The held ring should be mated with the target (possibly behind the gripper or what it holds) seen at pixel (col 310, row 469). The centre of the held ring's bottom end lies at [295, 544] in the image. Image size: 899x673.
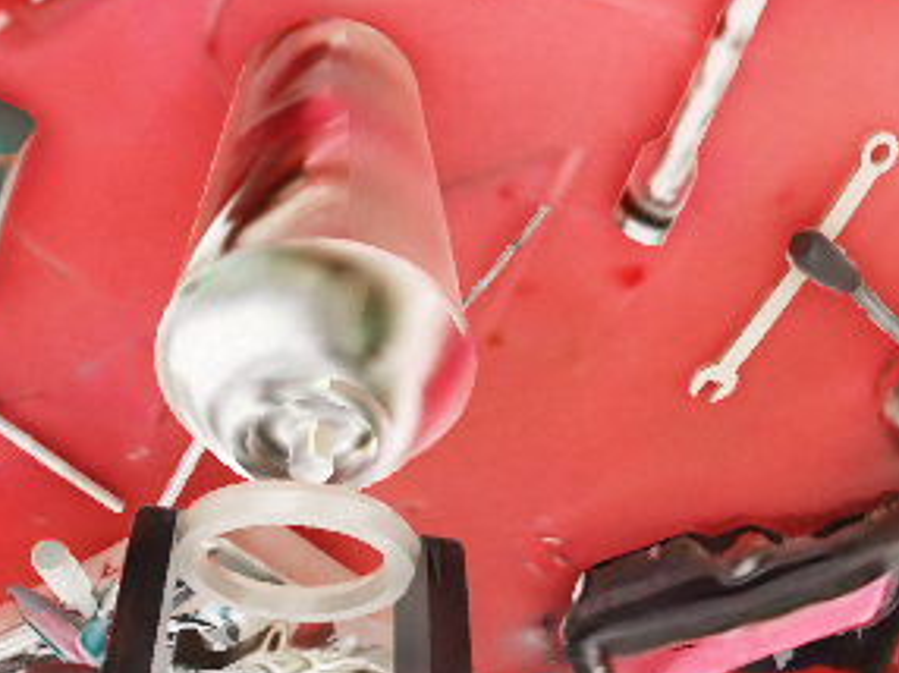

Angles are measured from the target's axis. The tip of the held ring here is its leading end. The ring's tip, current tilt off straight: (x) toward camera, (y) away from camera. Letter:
x
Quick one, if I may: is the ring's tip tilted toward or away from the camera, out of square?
Toward
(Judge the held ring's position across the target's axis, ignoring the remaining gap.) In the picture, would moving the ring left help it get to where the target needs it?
No
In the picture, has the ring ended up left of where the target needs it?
Yes
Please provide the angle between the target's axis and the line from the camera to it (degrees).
49 deg
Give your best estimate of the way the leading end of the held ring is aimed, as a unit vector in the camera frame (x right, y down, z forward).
[0.05, -0.65, 0.76]
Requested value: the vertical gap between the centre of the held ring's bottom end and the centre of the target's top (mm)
18.8 mm
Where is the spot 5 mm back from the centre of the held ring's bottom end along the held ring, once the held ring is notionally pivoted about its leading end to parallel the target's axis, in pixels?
[293, 569]
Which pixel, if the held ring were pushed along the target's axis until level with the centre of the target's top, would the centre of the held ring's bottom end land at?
[300, 459]
